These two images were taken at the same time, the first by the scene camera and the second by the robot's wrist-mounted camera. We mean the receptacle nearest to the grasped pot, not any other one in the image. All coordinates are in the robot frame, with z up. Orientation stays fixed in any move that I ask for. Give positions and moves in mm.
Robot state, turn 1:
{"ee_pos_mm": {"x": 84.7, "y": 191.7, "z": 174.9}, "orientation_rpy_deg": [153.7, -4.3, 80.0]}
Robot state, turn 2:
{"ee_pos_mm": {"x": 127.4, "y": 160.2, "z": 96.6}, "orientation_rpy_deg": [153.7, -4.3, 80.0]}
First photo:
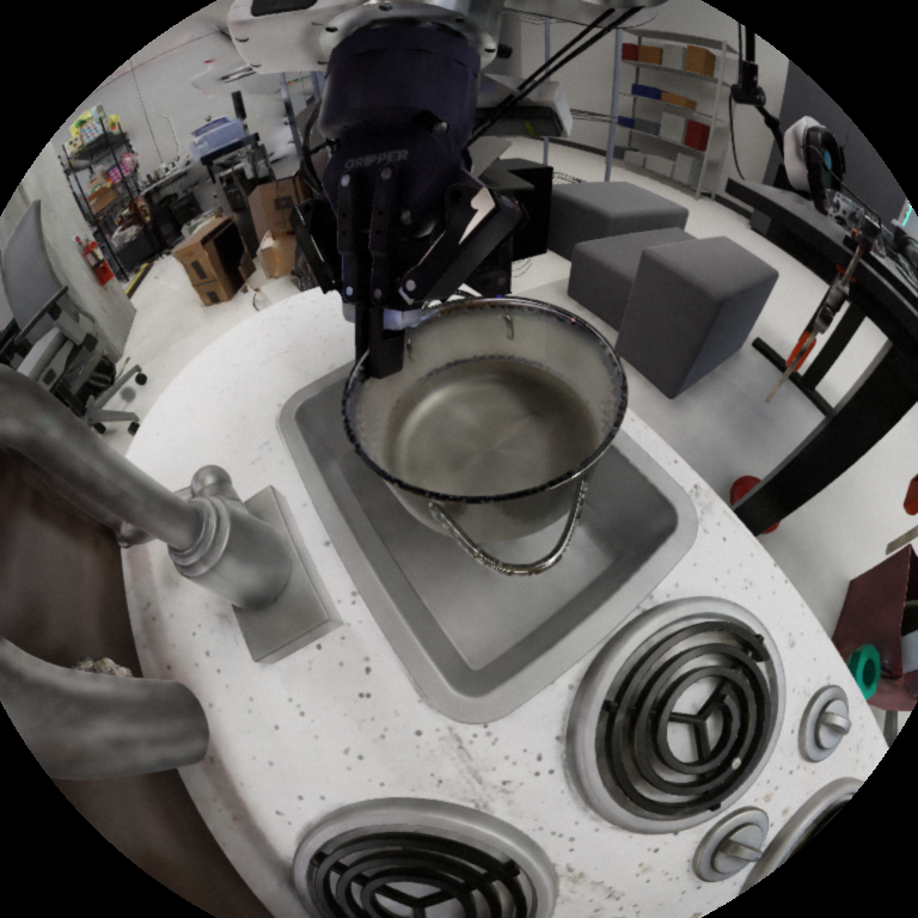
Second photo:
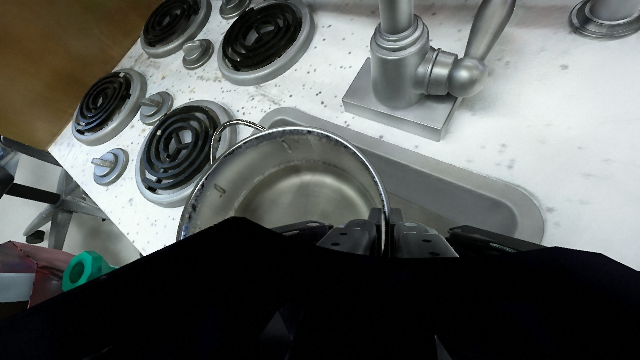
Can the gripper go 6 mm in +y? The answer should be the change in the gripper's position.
{"x": 0.0, "y": 6.0, "z": 0.0}
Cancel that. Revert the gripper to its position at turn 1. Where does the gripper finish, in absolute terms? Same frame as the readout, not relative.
{"x": 84.7, "y": 191.7, "z": 174.9}
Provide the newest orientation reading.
[153.7, -4.3, 80.0]
